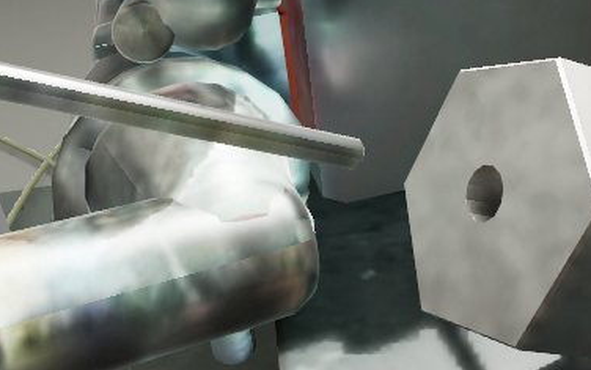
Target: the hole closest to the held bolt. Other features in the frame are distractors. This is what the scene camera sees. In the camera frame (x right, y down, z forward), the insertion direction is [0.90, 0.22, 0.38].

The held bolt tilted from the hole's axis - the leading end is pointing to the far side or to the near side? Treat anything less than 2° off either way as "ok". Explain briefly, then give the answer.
If it were straight, the held bolt would be seen about 62° from end-on
It's seen about 62° from end-on
Its rear end leans 62 - 62 = 0°
=> ok
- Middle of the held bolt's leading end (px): (358, 155)
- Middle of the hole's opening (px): (483, 193)
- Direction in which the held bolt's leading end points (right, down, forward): [0.90, 0.21, 0.38]
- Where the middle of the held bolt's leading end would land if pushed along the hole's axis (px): (484, 182)
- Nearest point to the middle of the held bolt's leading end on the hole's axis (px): (356, 167)
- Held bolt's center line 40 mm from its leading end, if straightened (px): (60, 91)
